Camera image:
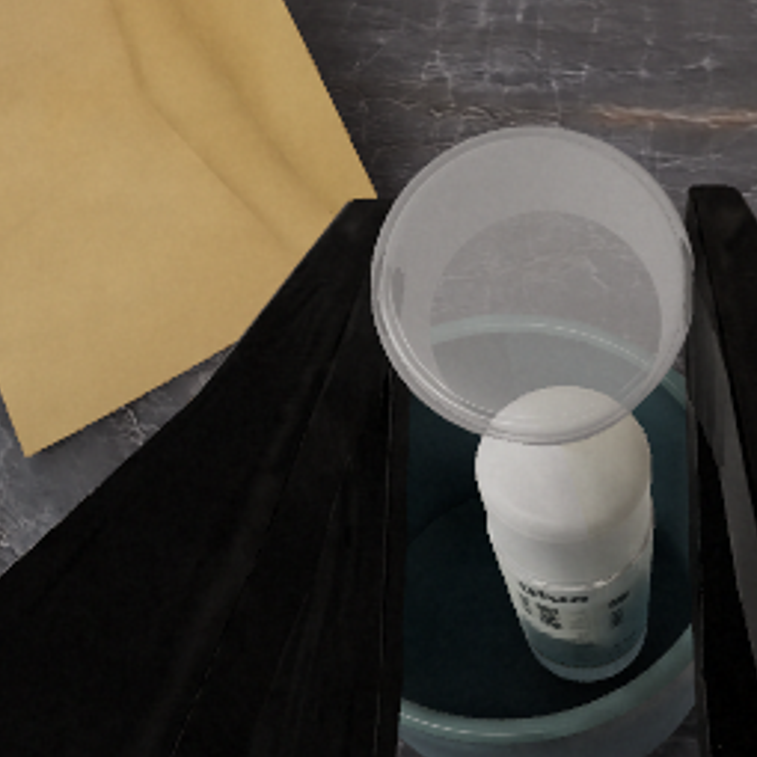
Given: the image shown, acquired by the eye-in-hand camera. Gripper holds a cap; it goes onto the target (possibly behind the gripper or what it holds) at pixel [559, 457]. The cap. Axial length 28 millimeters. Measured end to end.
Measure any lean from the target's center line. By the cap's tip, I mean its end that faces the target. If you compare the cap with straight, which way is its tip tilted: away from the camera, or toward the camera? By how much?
Away from the camera, 26 degrees
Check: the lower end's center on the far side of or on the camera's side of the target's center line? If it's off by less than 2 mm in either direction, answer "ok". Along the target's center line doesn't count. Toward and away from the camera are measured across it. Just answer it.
ok
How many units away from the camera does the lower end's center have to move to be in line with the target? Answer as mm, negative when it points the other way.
-0.4
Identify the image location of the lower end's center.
(544, 323)
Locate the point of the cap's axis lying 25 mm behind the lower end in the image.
(532, 283)
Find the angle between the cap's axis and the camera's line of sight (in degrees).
8°
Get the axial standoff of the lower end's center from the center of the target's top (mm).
31.9 mm
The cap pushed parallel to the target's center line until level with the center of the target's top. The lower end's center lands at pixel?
(561, 454)
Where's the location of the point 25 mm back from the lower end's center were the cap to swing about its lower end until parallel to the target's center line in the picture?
(525, 161)
